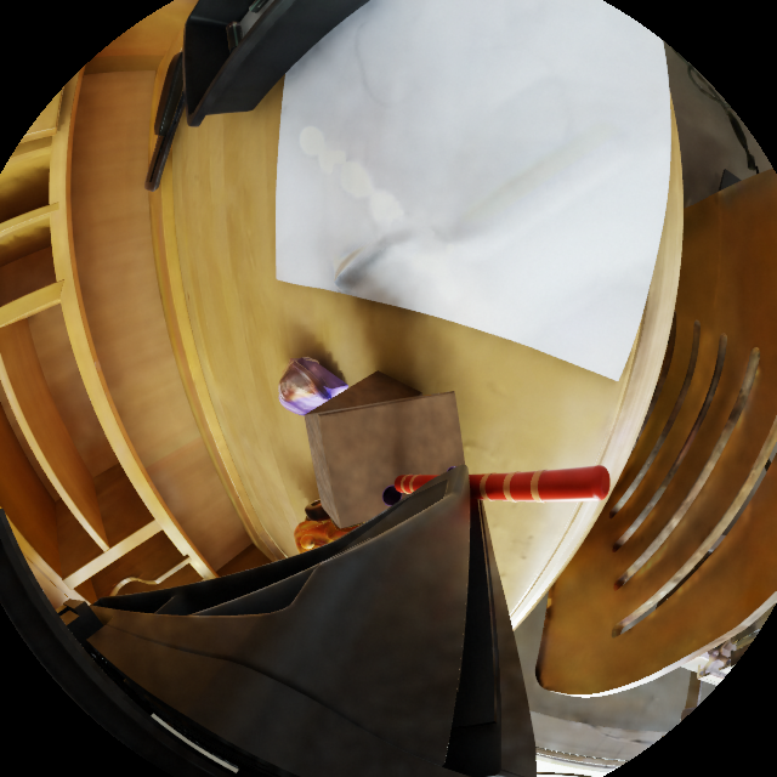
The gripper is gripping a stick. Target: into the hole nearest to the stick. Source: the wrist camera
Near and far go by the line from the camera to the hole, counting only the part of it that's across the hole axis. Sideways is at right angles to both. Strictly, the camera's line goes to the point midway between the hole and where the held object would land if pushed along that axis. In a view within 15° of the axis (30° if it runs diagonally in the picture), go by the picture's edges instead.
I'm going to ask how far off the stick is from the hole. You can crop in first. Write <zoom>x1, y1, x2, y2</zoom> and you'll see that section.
<zoom>340, 410, 470, 540</zoom>
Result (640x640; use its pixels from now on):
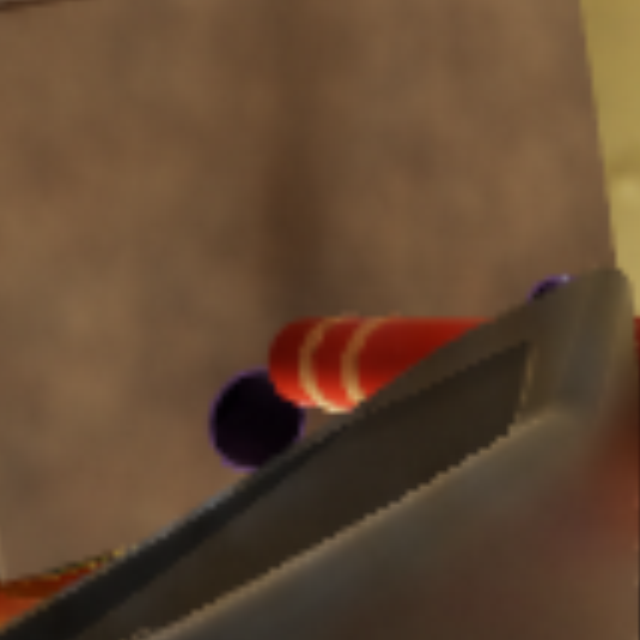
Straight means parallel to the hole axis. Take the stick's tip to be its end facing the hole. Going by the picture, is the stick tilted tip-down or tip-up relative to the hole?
tip-down
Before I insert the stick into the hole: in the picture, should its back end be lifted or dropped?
Dropped
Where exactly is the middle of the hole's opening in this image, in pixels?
(257, 420)
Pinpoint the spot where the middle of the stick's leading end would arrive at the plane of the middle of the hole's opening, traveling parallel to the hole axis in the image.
(287, 355)
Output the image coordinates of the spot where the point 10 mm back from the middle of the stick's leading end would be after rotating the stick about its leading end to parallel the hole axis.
(359, 385)
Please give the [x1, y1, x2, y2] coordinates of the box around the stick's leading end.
[261, 318, 337, 403]
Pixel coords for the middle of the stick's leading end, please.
(299, 361)
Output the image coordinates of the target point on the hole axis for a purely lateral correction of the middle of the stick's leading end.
(270, 426)
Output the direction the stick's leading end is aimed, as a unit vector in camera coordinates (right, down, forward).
[-0.43, 0.24, 0.87]
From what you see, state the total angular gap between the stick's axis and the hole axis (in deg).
9.2
